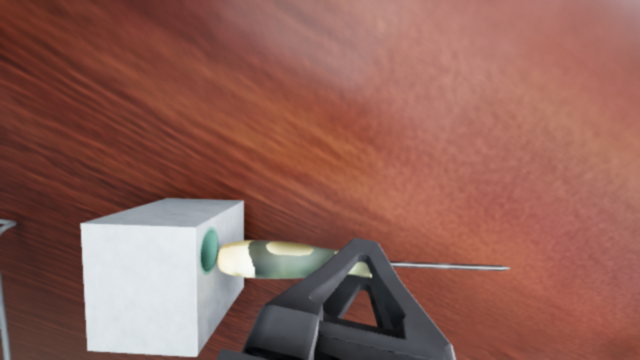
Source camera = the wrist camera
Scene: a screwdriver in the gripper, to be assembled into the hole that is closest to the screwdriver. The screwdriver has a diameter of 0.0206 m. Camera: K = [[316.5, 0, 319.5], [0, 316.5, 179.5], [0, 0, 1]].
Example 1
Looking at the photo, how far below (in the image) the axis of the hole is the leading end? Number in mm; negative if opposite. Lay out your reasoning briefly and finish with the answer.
Leading end at (219, 257), hole at (209, 250)
Gap along the axis ≈ 1.1 mm
Pushed straight in, it lands at (217, 257)
Its miss has a component of 6.8 px toward the bottom of the picture
Scale that way ≈ 1.91 px/mm
Offset = 6.8 / 1.91 = 3.6 mm
Answer: 3.6
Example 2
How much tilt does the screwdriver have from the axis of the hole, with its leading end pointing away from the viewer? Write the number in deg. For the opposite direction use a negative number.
-1
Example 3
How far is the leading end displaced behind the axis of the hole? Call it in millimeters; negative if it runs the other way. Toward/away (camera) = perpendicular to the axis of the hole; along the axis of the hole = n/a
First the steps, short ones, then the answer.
Leading end at (219, 257), hole at (209, 250)
Gap along the axis ≈ 1.1 mm
Pushed straight in, it lands at (217, 257)
Its miss has a component of 8.8 px away from the viewer
Scale that way ≈ 0.68 px/mm
Offset = 8.8 / 0.68 = 12.9 mm
Answer: 12.9
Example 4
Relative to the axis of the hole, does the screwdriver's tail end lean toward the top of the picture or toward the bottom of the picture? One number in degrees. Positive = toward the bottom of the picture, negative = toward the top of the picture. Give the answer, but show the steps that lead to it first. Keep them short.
Leading end at (219, 257)
50 mm back along its center line: (308, 260)
If it were straight, that would be at (308, 261)
The difference has a component of 0.7 px toward the top of the picture
At about 1.87 px/mm, that's 0.7 / 1.87 = 0.4 mm
Its tail end leans asin(0.4 / 50) = 0° that way
Answer: 0
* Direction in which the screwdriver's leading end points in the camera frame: [-1.00, -0.02, 0.04]
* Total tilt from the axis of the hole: 1°
